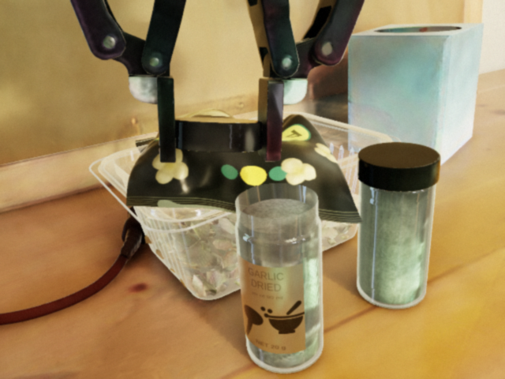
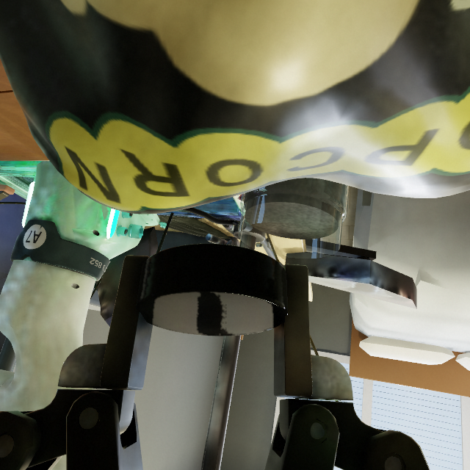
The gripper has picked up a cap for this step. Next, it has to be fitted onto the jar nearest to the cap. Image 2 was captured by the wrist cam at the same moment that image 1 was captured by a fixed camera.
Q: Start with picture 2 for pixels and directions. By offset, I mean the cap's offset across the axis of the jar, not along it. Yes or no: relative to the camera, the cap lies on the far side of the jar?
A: No
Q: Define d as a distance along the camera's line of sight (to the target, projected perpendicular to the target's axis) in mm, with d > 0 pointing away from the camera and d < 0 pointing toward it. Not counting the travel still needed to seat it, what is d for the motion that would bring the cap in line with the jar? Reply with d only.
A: 21.7
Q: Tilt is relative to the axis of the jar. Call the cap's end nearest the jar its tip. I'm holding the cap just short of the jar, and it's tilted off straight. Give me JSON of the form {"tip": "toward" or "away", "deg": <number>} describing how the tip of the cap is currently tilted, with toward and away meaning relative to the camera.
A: {"tip": "away", "deg": 11}
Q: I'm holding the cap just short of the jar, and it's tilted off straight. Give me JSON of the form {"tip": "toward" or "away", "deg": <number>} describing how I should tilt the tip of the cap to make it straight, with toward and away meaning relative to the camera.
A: {"tip": "toward", "deg": 11}
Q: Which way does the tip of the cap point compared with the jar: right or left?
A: Left
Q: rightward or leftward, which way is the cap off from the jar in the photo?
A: leftward
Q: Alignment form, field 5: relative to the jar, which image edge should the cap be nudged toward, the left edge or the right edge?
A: Right edge
